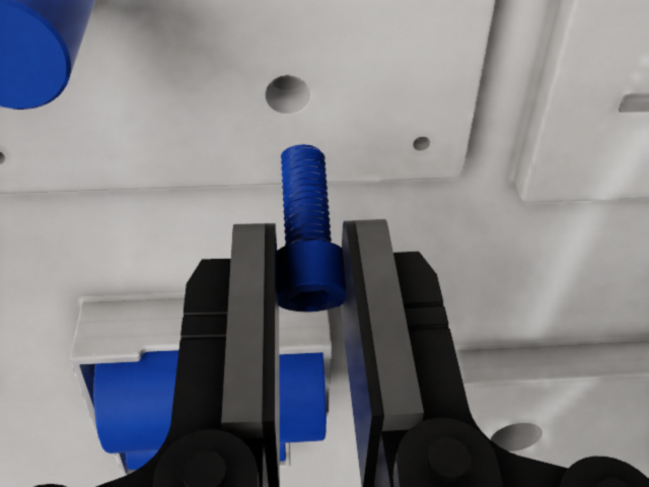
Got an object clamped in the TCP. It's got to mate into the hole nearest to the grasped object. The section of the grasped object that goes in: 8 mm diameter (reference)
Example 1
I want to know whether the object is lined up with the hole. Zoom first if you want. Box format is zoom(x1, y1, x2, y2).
zoom(150, 40, 440, 330)
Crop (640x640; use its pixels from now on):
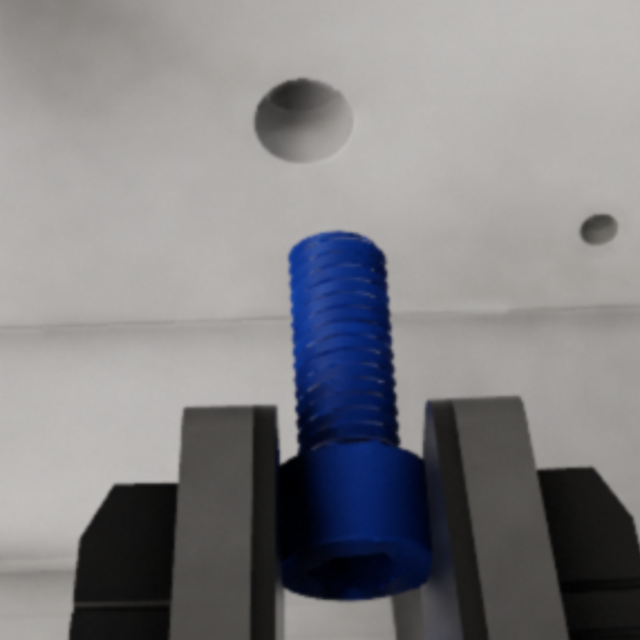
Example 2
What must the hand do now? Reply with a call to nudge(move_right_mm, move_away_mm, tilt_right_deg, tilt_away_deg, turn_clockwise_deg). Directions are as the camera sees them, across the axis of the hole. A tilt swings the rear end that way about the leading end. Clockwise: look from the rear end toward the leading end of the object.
nudge(-1.9, -0.1, 1, -20, 0)
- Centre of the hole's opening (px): (304, 123)
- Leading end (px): (337, 256)
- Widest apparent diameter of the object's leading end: 98 px
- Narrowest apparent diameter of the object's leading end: 54 px
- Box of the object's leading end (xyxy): [288, 229, 385, 283]
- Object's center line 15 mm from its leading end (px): (347, 417)
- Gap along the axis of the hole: 20.7 mm
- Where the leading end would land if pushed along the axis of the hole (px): (324, 122)
